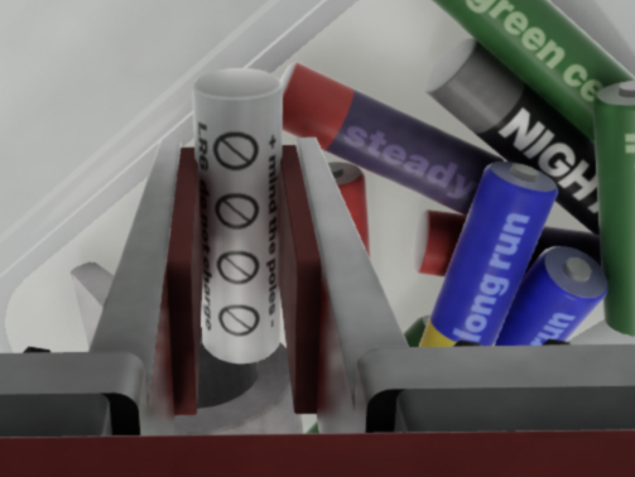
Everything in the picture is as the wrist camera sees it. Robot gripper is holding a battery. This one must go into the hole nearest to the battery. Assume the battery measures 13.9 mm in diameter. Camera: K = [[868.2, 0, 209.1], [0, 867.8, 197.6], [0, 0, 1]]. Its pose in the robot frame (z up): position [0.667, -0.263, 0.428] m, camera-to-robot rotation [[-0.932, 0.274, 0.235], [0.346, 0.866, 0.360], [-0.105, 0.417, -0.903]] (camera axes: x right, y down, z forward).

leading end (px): (241, 348)
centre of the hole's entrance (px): (205, 373)
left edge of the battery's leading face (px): (206, 351)
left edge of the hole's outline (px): (151, 383)
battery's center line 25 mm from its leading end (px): (239, 225)
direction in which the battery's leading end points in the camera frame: [0.03, 0.90, 0.44]
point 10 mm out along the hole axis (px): (197, 327)

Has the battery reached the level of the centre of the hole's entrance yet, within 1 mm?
no
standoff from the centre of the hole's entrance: 4.5 mm
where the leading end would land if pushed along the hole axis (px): (244, 369)

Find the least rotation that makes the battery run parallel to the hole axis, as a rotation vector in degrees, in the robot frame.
[1, 0, 7]

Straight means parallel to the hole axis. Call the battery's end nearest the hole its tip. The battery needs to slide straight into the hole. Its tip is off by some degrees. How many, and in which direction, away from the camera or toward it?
3 degrees, away from the camera.

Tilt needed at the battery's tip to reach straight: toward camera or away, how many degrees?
Toward, 3°

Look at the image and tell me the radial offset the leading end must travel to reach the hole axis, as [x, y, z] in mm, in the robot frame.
[7.1, -1.5, 0.5]

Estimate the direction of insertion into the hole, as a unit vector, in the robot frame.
[0.21, 0.98, 0.00]

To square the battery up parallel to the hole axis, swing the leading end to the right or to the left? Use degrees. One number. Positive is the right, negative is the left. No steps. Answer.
7

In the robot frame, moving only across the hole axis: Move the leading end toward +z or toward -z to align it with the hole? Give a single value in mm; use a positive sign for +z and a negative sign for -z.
0.5

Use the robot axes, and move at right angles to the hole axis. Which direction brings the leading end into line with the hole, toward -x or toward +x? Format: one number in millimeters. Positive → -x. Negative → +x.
-7.1
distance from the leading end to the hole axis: 7.2 mm
